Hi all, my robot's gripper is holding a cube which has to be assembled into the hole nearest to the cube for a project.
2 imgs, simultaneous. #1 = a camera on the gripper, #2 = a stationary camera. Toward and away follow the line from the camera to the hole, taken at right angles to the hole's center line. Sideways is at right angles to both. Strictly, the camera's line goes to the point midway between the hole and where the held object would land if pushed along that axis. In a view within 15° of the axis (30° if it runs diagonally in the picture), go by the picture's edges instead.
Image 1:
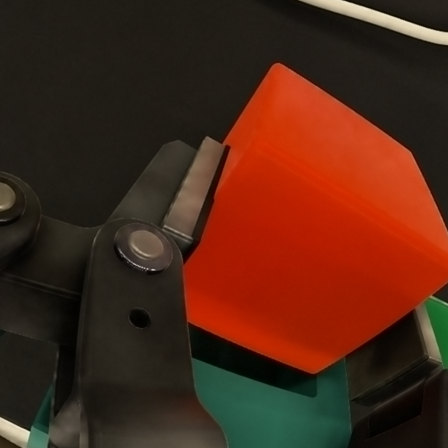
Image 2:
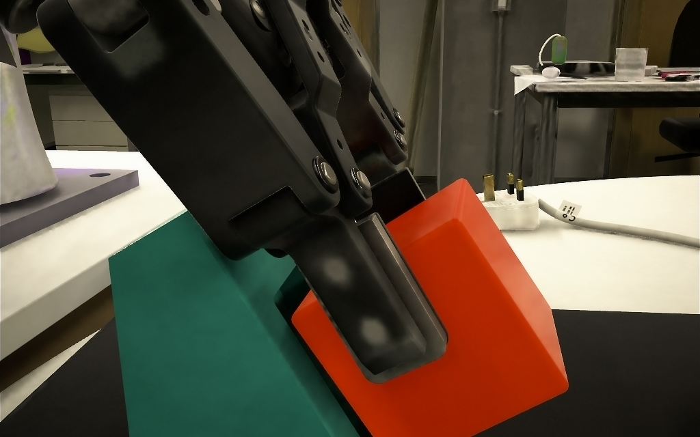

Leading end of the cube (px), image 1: (248, 274)
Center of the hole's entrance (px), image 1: (241, 295)
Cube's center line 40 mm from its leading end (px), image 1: (336, 178)
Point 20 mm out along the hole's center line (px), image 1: (281, 250)
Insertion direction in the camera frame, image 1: [-0.47, 0.75, 0.47]
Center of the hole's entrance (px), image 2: (342, 337)
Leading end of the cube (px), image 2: (360, 354)
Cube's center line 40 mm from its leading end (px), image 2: (479, 288)
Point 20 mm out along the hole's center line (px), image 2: (402, 308)
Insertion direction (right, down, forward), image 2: [-0.84, 0.46, 0.28]
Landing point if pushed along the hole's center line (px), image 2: (354, 357)
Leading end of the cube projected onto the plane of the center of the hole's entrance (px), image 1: (245, 279)

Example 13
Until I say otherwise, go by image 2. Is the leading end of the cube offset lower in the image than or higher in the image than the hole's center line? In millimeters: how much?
Lower, 6.5 mm

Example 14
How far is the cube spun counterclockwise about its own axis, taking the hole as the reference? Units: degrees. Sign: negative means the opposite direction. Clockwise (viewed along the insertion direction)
-2

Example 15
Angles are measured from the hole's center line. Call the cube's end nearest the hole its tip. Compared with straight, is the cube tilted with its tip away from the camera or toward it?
It's tilted with its tip away from the camera.

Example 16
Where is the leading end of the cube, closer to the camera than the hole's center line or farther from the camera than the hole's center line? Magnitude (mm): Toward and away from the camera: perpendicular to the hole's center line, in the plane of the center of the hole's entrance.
Farther, 1.8 mm

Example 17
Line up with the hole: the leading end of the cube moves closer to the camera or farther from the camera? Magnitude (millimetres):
Closer, 1.8 mm

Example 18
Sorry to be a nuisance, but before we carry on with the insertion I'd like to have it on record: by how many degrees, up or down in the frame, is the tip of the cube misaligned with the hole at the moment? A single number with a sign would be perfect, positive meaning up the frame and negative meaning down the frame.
-3°

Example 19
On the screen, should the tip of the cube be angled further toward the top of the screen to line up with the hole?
Yes
